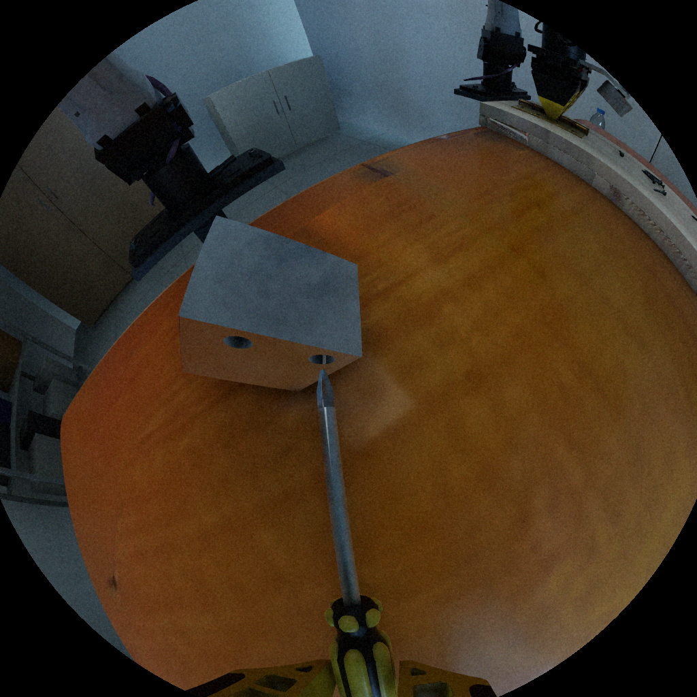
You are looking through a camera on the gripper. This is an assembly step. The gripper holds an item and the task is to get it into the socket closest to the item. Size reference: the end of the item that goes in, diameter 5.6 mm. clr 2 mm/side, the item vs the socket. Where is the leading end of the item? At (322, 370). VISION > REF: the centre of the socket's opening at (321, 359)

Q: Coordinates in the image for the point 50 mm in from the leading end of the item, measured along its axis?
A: (340, 523)
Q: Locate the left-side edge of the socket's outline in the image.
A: (308, 359)
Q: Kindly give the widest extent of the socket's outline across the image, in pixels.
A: 27 px
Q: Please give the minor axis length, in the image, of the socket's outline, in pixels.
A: 10 px
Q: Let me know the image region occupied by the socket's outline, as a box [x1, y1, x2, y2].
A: [308, 354, 335, 364]
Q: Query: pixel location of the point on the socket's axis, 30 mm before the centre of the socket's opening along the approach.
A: (321, 445)
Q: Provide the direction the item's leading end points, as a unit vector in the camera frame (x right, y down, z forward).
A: [-0.12, -0.92, 0.38]
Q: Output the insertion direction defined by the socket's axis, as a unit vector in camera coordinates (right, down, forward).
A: [-0.03, -0.92, 0.39]
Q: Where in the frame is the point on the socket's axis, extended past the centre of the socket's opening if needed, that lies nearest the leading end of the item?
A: (321, 374)
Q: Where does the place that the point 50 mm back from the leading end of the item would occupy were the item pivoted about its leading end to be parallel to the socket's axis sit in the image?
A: (324, 524)
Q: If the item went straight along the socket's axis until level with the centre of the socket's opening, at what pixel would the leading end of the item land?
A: (322, 354)
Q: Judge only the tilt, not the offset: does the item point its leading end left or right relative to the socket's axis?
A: Left
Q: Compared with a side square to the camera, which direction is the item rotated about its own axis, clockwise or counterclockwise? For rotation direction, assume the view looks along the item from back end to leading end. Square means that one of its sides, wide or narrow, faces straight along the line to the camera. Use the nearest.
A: Clockwise
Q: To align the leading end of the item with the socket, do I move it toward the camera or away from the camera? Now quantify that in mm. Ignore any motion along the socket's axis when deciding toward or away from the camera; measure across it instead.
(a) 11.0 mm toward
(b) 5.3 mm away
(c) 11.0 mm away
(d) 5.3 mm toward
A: b
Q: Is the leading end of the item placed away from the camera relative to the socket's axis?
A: No
